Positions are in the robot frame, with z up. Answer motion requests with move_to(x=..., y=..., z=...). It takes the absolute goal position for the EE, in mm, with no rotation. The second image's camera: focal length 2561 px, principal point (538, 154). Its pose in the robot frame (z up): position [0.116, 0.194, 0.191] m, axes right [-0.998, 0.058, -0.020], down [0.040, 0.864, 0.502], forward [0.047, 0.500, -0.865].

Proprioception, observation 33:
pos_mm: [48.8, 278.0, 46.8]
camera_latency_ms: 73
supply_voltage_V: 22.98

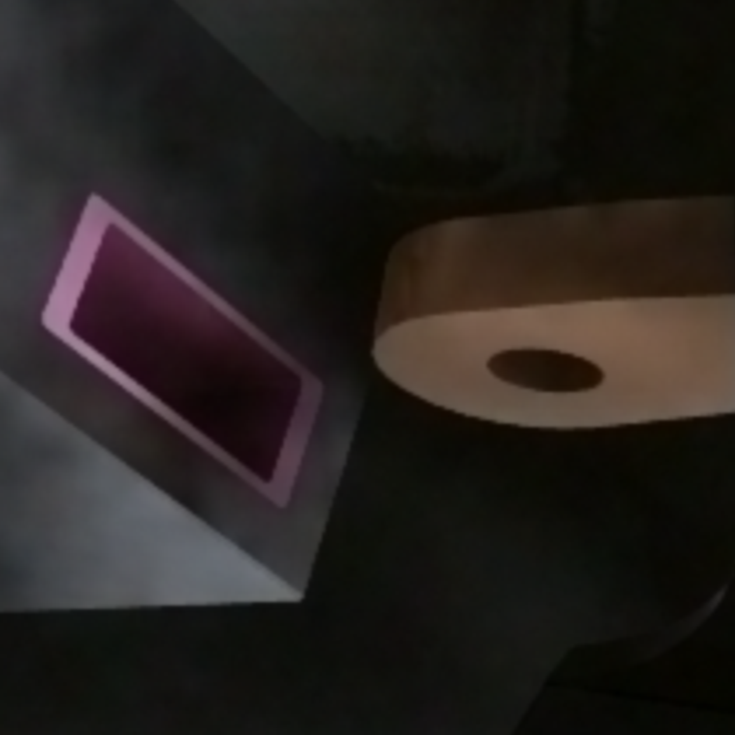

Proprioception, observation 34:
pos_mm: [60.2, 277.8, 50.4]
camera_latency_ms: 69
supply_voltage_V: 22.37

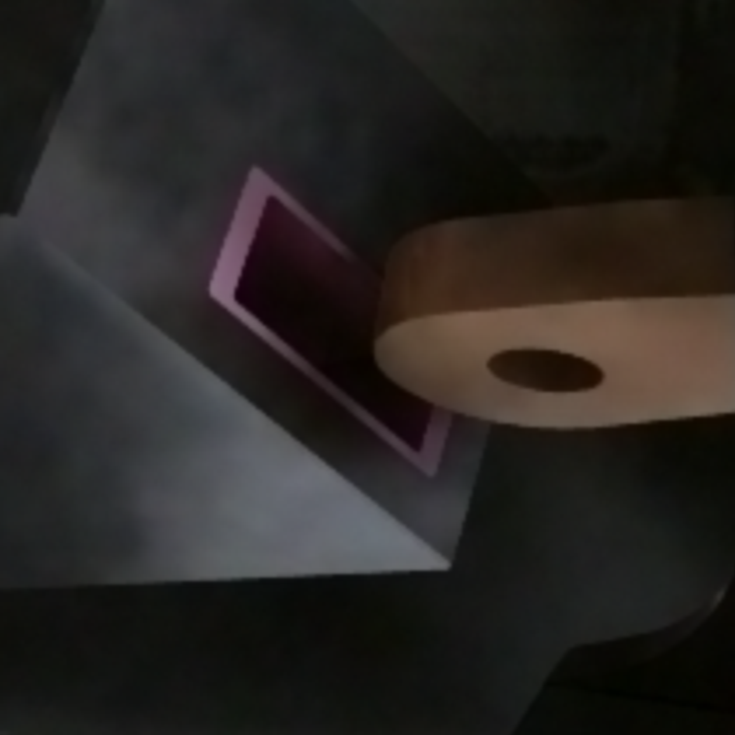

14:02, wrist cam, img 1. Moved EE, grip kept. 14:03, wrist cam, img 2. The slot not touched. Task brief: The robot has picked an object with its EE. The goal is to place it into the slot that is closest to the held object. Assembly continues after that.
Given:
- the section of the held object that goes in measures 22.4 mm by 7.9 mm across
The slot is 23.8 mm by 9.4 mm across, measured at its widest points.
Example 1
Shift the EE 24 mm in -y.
move_to(x=60.2, y=253.8, z=50.4)
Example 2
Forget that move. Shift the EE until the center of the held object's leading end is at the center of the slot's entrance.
move_to(x=64.4, y=275.0, z=52.4)
